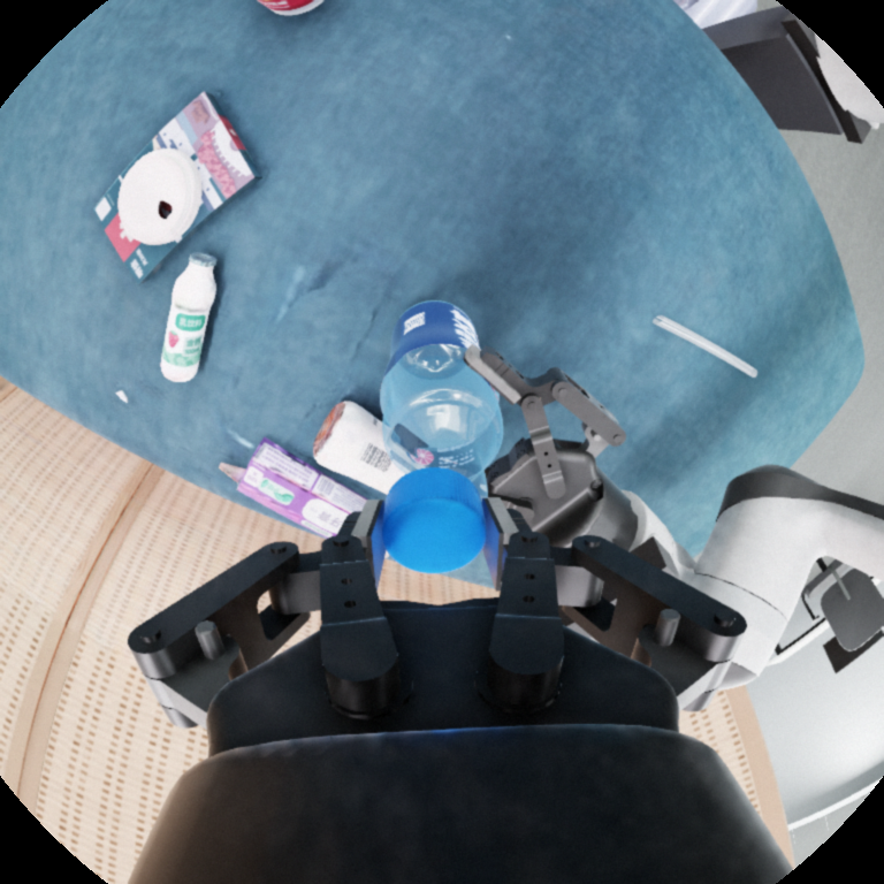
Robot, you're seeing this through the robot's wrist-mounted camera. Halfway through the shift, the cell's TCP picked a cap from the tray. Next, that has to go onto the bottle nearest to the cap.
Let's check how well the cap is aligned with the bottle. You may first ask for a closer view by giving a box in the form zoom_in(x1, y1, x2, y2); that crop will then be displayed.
zoom_in(320, 410, 500, 590)
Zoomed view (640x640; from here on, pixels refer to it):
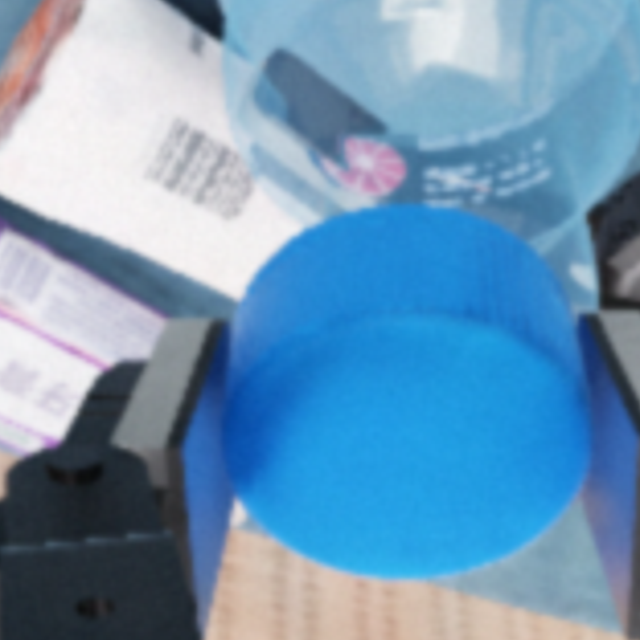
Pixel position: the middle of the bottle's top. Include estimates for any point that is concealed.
(461, 312)
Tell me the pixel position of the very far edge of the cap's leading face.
(416, 471)
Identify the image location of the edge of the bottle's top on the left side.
(322, 322)
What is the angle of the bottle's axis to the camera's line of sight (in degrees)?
46
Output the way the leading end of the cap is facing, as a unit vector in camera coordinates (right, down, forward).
[-0.04, -0.47, 0.88]
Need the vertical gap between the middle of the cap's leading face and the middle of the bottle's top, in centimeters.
0.6
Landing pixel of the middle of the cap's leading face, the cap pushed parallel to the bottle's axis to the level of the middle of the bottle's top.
(402, 313)
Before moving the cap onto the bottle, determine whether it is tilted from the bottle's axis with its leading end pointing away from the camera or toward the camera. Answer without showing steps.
away
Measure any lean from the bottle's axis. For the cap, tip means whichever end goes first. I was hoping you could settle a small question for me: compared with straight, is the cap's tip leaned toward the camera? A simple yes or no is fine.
No
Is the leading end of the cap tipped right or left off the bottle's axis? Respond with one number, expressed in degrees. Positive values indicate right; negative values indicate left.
+1
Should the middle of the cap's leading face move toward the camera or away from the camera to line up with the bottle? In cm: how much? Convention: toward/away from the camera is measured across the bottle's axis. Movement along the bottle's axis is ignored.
0.1 cm away
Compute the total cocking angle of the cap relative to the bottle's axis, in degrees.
9
